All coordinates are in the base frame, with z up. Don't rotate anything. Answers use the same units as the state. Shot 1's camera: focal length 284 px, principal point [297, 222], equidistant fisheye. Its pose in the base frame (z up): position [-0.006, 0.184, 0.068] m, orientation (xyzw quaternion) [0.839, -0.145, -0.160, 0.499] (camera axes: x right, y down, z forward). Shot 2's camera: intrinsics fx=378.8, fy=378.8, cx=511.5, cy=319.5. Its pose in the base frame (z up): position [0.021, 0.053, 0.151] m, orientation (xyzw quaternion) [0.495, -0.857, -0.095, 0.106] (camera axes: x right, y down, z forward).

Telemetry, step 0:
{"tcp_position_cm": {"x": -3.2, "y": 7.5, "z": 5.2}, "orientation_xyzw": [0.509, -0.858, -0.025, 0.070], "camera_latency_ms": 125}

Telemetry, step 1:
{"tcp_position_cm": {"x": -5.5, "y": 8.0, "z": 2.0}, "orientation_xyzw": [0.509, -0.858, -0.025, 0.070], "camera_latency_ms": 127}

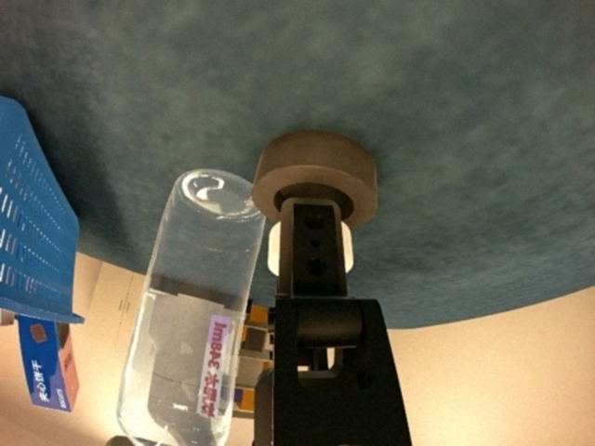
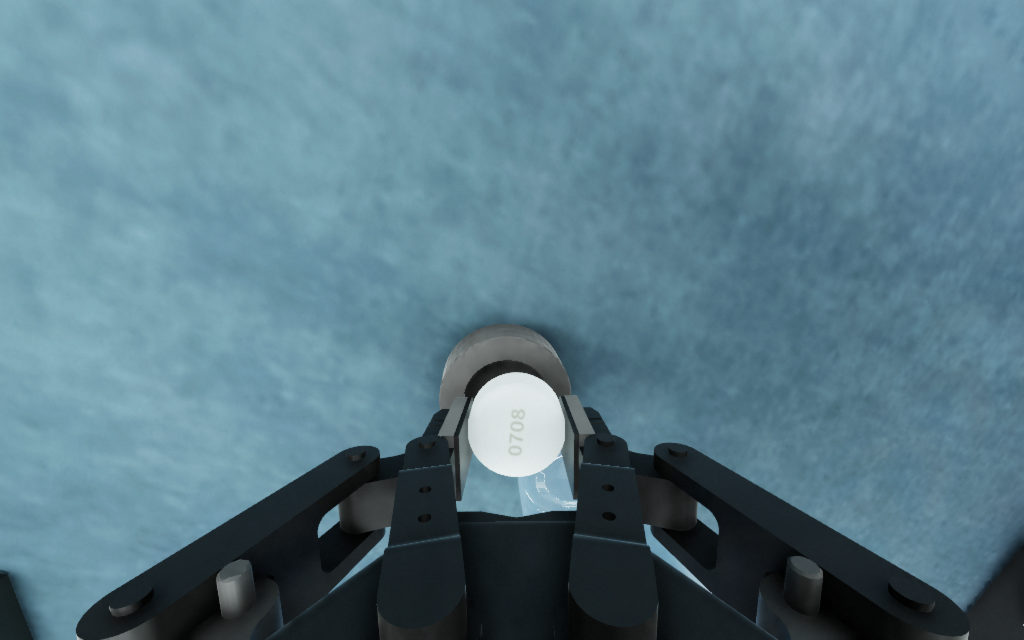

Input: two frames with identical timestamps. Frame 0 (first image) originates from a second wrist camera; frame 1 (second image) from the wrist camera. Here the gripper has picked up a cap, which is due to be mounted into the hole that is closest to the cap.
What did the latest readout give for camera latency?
127 ms

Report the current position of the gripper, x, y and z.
{"x": -5.5, "y": 8.0, "z": 2.0}

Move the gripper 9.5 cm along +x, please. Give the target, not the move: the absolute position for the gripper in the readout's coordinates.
{"x": 4.0, "y": 8.0, "z": 2.0}
